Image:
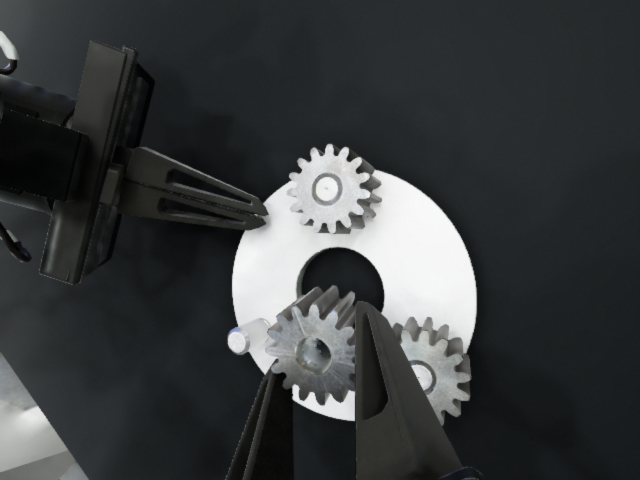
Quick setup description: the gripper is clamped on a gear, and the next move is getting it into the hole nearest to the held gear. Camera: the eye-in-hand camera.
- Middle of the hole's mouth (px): (337, 293)
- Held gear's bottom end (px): (333, 329)
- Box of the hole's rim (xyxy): [296, 247, 383, 340]
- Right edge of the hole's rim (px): (384, 296)
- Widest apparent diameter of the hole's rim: 94 px
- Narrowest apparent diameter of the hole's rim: 86 px
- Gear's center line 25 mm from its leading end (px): (313, 354)
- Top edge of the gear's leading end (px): (331, 285)
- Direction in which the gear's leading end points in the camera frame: [0.34, -0.15, 0.93]
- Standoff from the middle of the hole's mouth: 26.5 mm
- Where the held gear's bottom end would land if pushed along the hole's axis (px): (349, 316)
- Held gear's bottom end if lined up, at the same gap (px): (319, 302)
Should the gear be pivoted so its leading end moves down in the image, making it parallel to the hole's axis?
Yes
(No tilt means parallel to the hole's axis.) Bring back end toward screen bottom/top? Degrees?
Toward screen top, 8°
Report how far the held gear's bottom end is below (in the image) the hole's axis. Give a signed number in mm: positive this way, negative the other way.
11.9
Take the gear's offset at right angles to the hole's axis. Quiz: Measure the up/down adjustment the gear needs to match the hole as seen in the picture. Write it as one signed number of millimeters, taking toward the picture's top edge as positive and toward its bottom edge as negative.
+11.9 mm
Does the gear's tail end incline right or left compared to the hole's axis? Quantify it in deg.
Right, 2°
